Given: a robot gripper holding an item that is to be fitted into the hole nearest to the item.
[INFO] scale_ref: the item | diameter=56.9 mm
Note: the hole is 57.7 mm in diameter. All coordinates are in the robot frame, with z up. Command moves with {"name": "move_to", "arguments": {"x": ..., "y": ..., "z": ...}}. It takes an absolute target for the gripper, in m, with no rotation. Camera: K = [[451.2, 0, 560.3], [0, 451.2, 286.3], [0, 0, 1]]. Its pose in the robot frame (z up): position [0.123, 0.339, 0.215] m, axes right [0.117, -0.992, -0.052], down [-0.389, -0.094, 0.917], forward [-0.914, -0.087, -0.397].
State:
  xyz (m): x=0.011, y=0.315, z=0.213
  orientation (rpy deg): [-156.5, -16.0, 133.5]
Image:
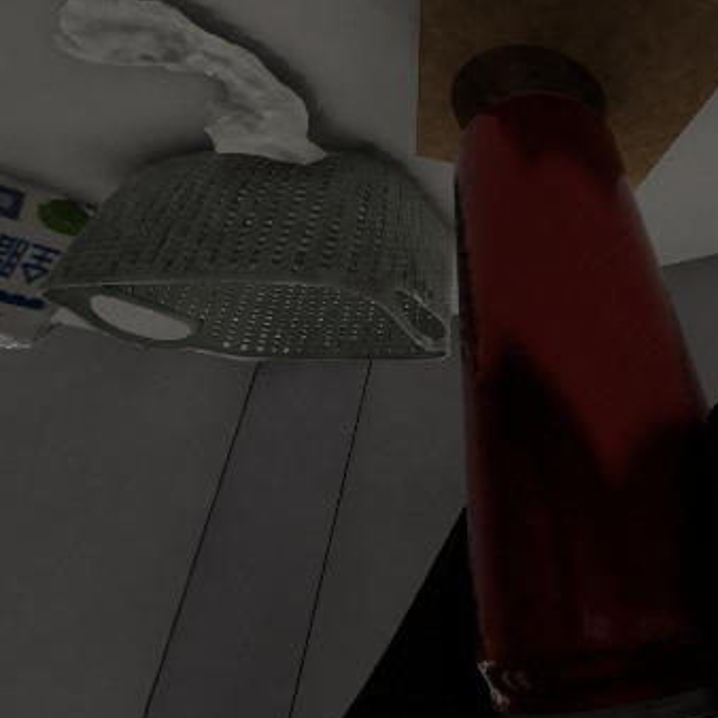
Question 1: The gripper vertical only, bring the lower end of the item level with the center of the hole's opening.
{"name": "move_to", "arguments": {"x": 0.011, "y": 0.315, "z": 0.195}}
